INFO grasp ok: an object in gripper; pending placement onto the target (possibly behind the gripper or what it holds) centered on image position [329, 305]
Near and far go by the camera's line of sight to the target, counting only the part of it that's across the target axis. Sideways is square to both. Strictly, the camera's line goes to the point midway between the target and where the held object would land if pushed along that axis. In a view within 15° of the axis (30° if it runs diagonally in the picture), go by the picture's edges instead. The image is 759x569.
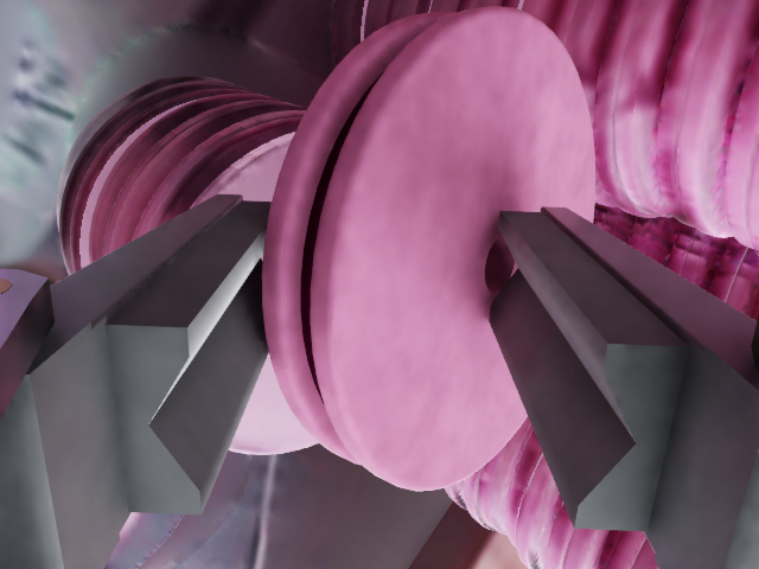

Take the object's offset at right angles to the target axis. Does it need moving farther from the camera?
Yes.
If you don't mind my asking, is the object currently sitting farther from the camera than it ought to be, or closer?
closer
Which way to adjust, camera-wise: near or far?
Far.
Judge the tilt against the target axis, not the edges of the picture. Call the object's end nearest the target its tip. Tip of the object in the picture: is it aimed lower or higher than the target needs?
lower
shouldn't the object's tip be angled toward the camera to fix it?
no
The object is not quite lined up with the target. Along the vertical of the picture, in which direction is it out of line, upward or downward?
Upward
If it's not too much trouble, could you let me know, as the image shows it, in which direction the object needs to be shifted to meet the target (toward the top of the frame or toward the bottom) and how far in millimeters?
Toward the bottom of the frame, 22.6 mm
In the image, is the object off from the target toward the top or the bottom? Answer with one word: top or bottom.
top
